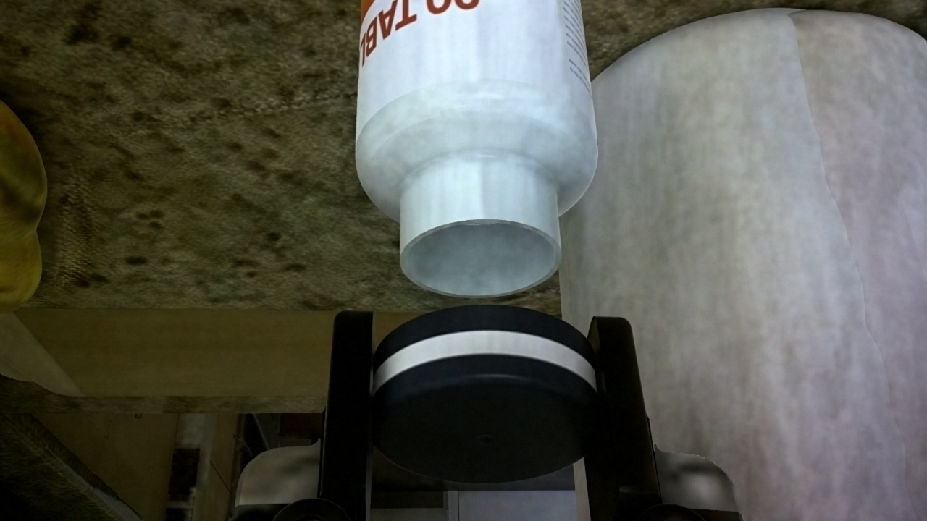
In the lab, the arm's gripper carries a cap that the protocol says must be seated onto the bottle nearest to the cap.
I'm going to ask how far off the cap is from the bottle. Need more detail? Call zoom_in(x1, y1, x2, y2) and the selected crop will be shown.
zoom_in(330, 100, 680, 450)
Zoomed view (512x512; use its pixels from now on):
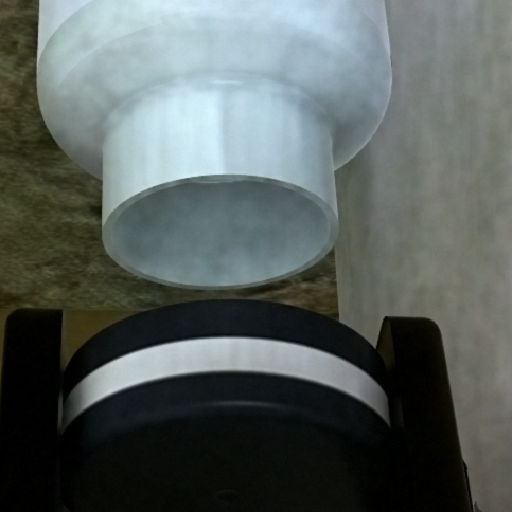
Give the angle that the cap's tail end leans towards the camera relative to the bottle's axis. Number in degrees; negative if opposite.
8
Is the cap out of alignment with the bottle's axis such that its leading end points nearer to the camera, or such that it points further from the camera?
further
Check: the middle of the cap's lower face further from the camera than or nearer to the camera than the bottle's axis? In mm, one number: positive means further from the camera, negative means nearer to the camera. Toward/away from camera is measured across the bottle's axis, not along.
-3.3
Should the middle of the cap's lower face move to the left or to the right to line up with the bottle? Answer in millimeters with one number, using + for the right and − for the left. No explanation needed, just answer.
0.2
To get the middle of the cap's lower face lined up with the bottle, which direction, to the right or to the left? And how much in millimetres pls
right, 0.2 mm
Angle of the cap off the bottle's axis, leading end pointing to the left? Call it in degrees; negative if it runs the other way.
-1
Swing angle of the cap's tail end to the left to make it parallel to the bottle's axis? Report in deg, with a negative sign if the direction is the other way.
-1
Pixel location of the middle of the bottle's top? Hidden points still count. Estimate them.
(220, 236)
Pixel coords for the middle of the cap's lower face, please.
(225, 388)
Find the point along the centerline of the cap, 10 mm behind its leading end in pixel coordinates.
(226, 461)
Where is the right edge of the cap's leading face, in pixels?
(387, 384)
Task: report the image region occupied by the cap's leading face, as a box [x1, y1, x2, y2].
[62, 296, 388, 463]
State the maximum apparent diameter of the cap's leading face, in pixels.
326 px
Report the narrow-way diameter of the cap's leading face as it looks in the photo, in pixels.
167 px
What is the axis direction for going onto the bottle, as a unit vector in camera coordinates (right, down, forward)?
[-0.03, -0.87, 0.49]
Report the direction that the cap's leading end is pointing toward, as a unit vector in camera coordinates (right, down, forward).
[0.00, -0.79, 0.61]
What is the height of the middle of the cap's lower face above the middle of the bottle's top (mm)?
23.1 mm
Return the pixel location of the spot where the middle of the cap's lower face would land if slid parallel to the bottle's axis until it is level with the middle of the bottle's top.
(218, 224)
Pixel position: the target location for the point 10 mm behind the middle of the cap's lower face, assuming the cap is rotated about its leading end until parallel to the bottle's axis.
(228, 466)
